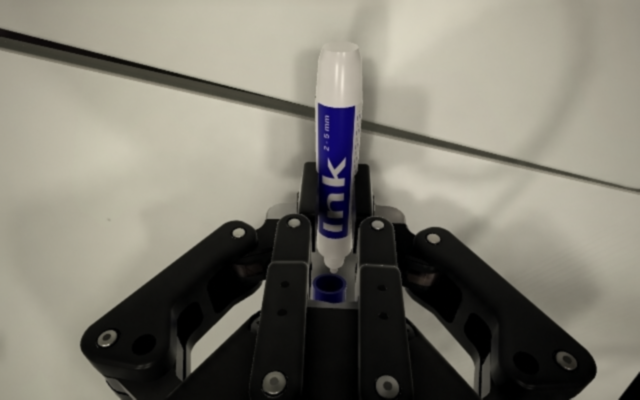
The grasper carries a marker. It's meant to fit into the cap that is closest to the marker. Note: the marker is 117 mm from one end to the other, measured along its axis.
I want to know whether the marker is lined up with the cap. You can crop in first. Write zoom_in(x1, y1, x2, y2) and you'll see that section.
zoom_in(280, 190, 390, 300)
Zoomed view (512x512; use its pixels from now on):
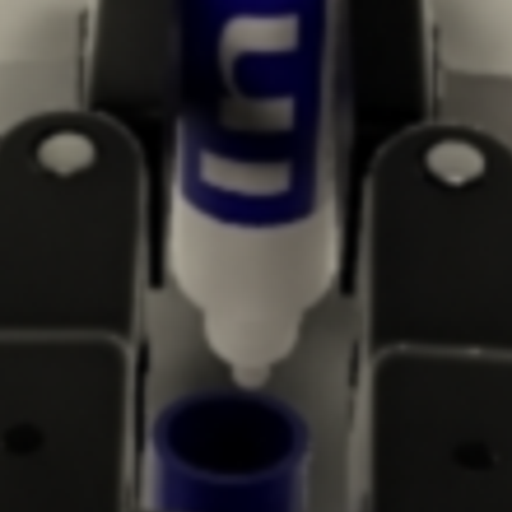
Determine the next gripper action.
Swing the marker's back end 15.7° farther from the camera, pivoting on its leading end. Shift the marker 2.1 mm left and 2.5 mm closer to the camera. Then push it straight in.
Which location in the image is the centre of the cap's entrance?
[230, 435]
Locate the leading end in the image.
[250, 375]
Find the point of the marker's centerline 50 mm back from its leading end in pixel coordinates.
[261, 37]
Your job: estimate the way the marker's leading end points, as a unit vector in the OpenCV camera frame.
[0.00, 0.78, 0.63]
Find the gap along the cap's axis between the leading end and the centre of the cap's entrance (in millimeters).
6.6 mm
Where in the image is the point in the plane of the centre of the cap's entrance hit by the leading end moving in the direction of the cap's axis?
[248, 422]
